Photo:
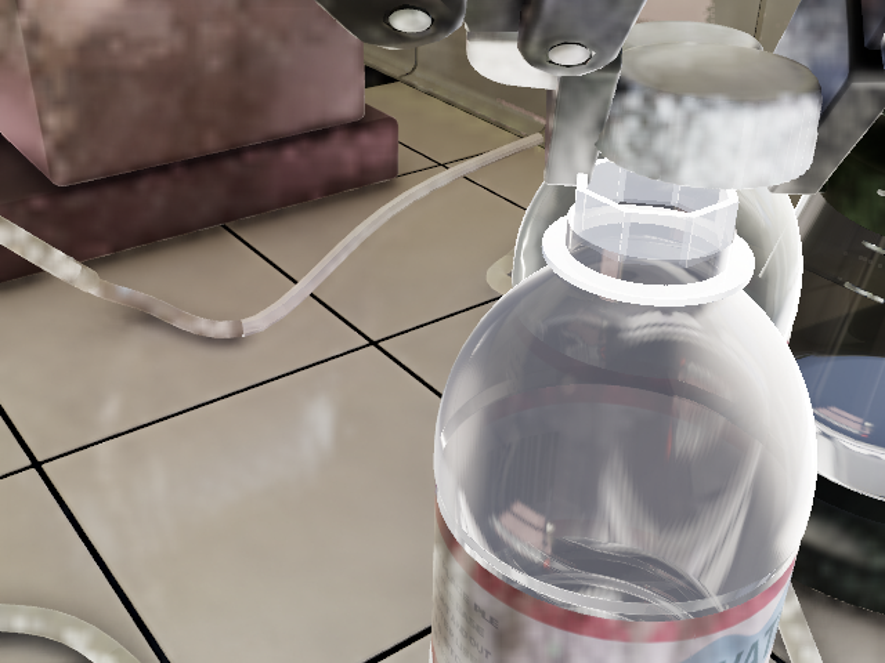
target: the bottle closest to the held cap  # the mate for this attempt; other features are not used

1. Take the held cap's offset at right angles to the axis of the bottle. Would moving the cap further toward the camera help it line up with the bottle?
No

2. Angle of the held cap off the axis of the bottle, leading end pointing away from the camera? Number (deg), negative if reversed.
0

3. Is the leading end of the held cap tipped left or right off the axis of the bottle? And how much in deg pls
0°

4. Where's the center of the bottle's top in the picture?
[656, 182]

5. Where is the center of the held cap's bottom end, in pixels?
[700, 148]

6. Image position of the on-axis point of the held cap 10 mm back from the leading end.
[711, 78]

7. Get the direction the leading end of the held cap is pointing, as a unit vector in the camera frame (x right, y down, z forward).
[-0.02, 0.86, 0.51]

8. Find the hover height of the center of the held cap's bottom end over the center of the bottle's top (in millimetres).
6.9 mm

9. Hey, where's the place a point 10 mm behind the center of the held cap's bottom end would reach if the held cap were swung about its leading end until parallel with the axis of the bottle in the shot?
[711, 79]

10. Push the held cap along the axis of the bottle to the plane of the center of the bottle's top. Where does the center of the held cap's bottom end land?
[693, 194]
